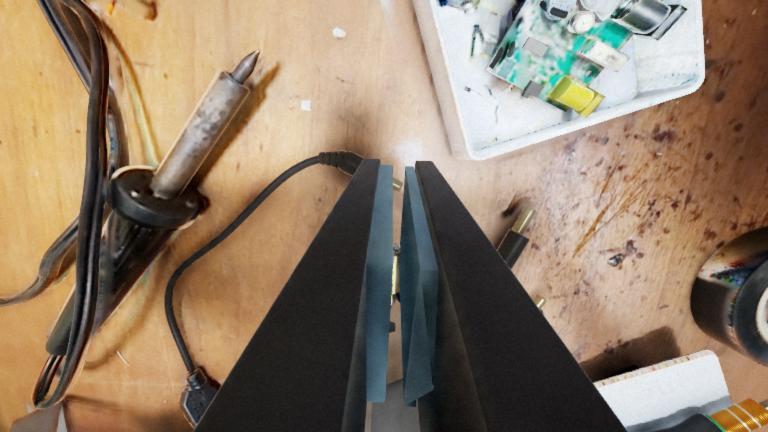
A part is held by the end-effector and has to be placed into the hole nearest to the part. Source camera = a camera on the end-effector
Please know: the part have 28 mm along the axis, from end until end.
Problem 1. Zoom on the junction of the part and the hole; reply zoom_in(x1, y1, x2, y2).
zoom_in(320, 220, 460, 360)
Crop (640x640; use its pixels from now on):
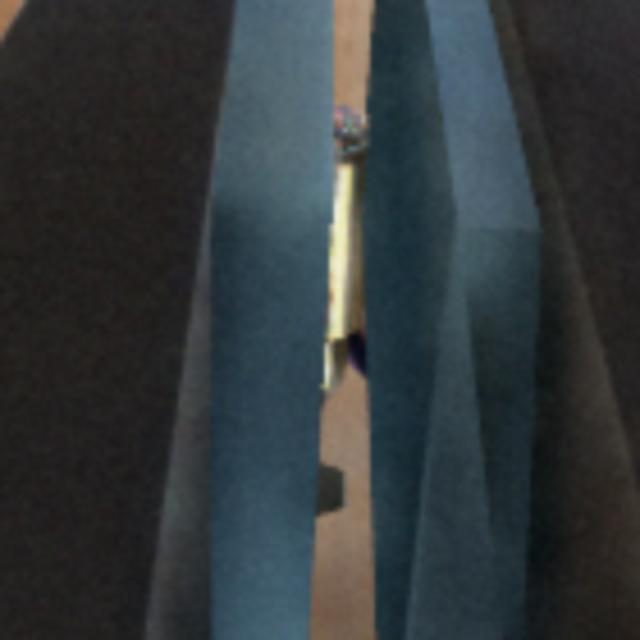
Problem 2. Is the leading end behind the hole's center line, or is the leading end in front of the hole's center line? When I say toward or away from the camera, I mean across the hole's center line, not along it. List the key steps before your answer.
Leading end at (324, 396), hole at (297, 485)
Gap along the axis ≈ 3.3 mm
Pushed straight in, it lands at (322, 436)
Its miss has a component of 50.7 px away from the viewer
Scale that way ≈ 8.58 px/mm
Offset = 50.7 / 8.58 = 5.9 mm
Answer: behind
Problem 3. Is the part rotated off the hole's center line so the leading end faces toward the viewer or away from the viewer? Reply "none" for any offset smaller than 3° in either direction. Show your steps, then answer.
If it were straight, the part would be seen about 58° from end-on
It's seen about 32° from end-on
Its tail end leans 58 - 32 = 26° toward the viewer, so its leading end points away from the viewer
Answer: away
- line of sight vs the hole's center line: 54°
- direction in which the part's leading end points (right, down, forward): [-0.01, 0.78, 0.63]
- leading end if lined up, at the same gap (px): (299, 443)
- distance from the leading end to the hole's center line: 6.1 mm
